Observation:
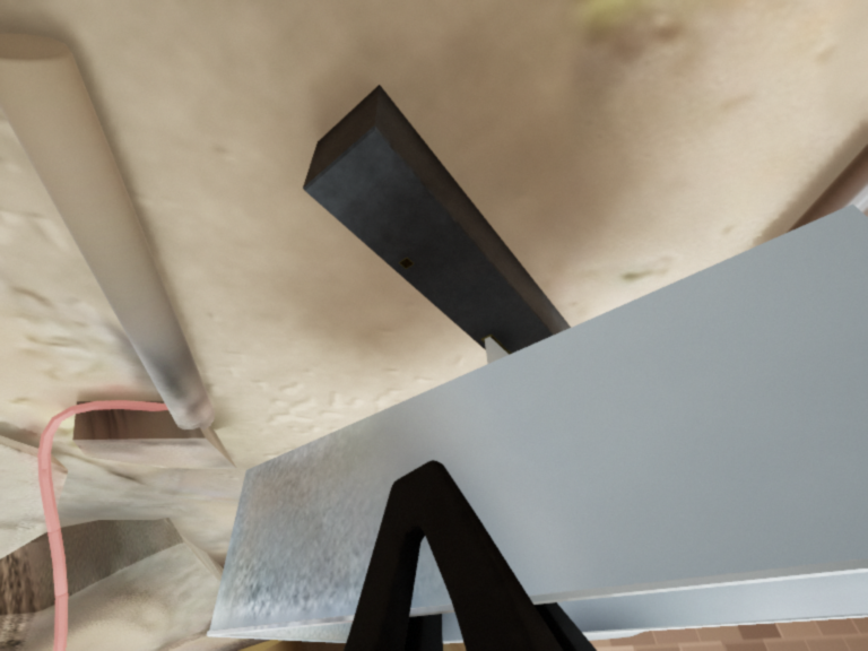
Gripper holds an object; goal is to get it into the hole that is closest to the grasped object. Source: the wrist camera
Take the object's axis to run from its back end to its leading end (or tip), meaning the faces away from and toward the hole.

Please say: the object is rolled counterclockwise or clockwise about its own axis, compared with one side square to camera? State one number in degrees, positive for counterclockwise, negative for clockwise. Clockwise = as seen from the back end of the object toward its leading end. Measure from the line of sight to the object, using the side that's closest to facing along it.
25
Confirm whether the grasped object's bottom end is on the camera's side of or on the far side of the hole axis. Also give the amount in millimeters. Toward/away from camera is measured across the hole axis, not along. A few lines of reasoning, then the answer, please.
Leading end at (502, 351), hole at (503, 352)
Gap along the axis ≈ 2.3 mm
Pushed straight in, it lands at (501, 347)
Its miss has a component of 6.0 px towards the camera
Scale that way ≈ 1.37 px/mm
Offset = 6.0 / 1.37 = 4.4 mm
Answer: camera's side, 4.4 mm
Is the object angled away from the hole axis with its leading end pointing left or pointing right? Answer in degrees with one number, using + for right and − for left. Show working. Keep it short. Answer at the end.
Leading end at (502, 351)
50 mm back along its center line: (522, 467)
If it were straight, that would be at (524, 467)
The difference has a component of 2.6 px left
At about 2.94 px/mm, that's 2.6 / 2.94 = 0.9 mm
Its back end leans asin(0.9 / 50) = 1° that way, so its leading end points right
Answer: 1
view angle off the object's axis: 54°
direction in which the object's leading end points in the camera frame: [-0.03, -0.76, 0.65]
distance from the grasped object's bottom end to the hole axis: 4.4 mm
